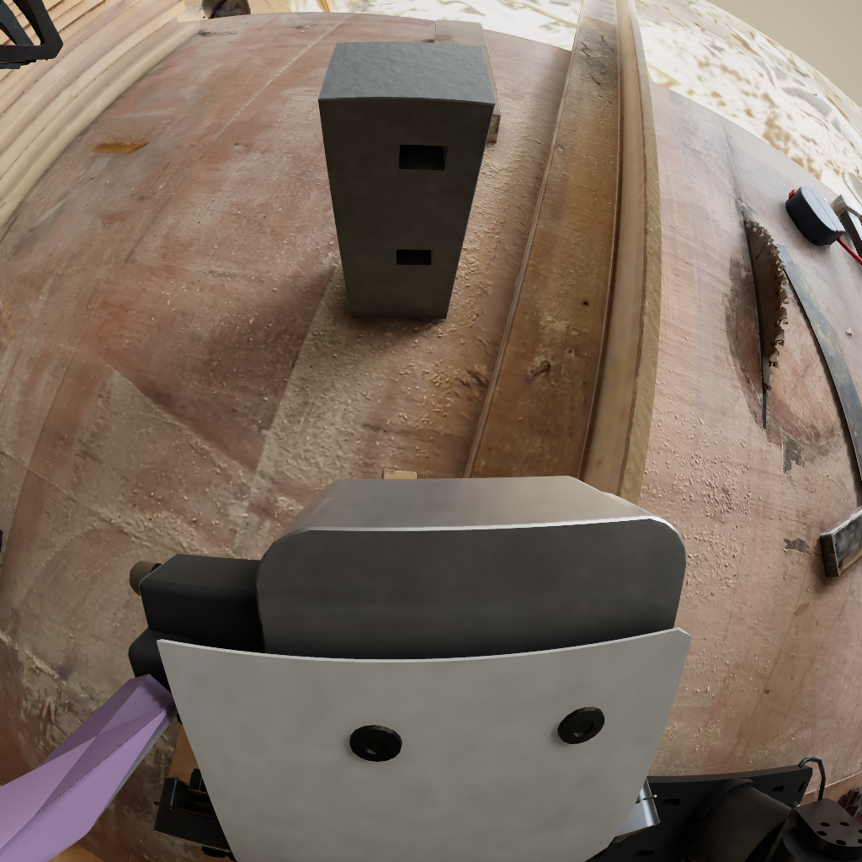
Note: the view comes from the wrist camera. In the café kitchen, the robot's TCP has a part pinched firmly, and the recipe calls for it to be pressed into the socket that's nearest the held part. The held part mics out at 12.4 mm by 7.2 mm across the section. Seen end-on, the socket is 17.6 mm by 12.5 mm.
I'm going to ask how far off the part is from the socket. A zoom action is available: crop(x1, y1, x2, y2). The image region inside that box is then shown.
crop(220, 170, 630, 580)
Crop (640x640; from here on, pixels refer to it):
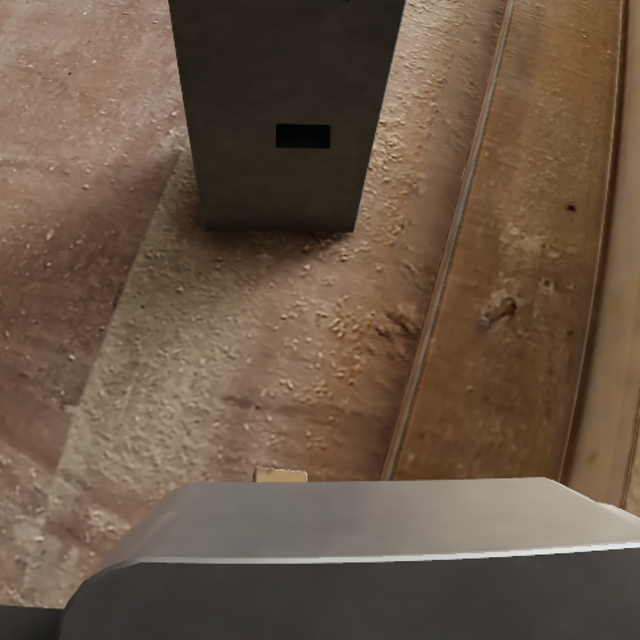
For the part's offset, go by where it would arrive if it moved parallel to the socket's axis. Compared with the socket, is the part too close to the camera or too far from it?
Too close
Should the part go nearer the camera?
No
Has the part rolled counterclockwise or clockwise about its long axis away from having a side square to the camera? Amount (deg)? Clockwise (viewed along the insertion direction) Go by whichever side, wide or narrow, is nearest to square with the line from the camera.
6° clockwise
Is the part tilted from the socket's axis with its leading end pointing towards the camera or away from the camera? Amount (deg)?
1° away
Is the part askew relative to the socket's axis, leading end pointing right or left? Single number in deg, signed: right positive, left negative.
0
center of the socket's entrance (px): [303, 136]
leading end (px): [279, 470]
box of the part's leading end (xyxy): [252, 467, 306, 473]
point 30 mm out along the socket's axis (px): [304, 216]
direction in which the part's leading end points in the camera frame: [-0.02, -0.96, 0.28]
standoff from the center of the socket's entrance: 106 mm
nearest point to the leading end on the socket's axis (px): [306, 477]
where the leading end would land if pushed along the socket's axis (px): [281, 114]
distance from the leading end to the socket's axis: 13 mm
